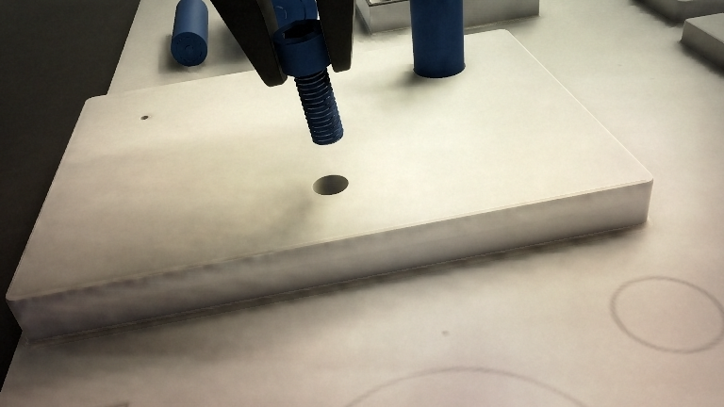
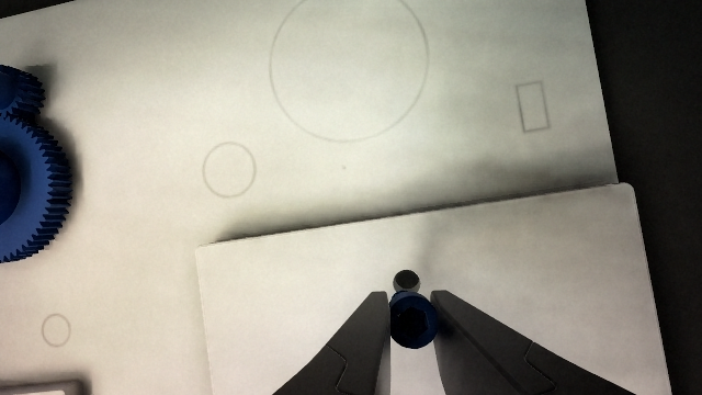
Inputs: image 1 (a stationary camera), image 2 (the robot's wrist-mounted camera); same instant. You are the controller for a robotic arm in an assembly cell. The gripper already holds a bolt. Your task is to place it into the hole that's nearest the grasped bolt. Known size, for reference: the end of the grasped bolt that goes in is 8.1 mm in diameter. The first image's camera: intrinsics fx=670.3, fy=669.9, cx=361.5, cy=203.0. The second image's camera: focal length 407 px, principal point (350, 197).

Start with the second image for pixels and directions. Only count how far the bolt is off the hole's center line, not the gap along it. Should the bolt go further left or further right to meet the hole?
right
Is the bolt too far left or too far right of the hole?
left
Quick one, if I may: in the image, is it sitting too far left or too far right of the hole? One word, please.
left
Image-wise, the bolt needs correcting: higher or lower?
Higher
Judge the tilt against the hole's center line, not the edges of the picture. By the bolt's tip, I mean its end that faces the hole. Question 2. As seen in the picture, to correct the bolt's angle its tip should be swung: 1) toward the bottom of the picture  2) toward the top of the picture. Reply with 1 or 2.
2
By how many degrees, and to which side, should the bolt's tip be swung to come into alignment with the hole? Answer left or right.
6 degrees, right
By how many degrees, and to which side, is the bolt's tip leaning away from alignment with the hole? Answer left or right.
6 degrees, left
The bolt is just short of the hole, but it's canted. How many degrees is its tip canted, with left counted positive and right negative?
+6°
